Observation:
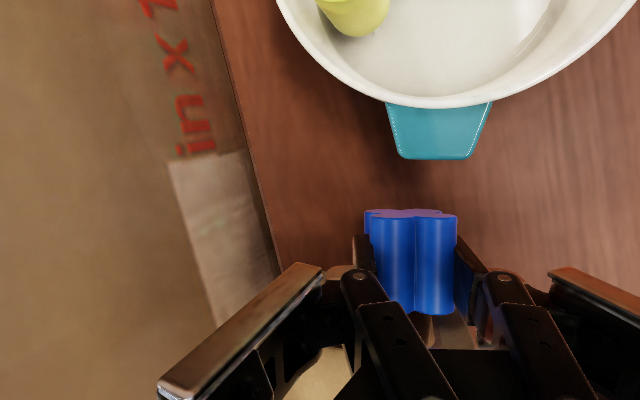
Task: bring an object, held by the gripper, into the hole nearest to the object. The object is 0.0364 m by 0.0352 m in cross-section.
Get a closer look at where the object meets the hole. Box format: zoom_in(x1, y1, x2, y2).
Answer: zoom_in(300, 160, 540, 400)
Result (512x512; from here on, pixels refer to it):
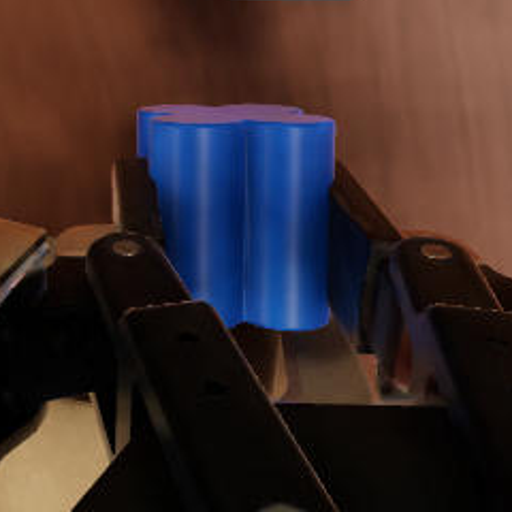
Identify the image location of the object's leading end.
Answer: (227, 301)
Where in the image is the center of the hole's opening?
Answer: (192, 343)
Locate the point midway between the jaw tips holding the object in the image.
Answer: (223, 201)
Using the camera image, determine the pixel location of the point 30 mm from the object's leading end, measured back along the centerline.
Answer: (229, 159)
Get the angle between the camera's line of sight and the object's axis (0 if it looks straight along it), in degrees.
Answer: 71 deg
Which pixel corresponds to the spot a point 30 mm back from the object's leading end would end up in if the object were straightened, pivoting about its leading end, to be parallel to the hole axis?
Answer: (242, 165)
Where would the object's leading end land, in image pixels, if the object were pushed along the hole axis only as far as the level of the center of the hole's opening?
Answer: (223, 335)
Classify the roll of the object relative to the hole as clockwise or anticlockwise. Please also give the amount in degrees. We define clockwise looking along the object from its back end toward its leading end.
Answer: Anticlockwise, 14 deg
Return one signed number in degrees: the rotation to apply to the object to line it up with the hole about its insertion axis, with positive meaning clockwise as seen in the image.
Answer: 14
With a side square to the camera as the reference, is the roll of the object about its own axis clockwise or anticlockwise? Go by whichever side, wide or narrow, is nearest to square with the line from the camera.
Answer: Anticlockwise
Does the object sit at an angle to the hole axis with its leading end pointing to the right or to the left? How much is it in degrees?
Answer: Right, 5 deg
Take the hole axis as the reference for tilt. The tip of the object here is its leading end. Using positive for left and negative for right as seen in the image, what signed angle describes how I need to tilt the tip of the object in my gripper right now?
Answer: 5°
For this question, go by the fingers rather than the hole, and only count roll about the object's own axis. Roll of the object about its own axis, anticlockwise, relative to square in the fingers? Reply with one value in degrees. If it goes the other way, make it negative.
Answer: 5
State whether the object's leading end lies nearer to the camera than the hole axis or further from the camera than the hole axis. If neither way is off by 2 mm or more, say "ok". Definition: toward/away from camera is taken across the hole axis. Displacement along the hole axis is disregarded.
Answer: Further
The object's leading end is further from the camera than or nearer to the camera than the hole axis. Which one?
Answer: Further
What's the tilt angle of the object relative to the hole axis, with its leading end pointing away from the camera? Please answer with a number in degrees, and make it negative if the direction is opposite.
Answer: -8
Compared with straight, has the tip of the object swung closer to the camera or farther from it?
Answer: closer
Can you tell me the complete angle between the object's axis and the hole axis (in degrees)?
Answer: 10 deg
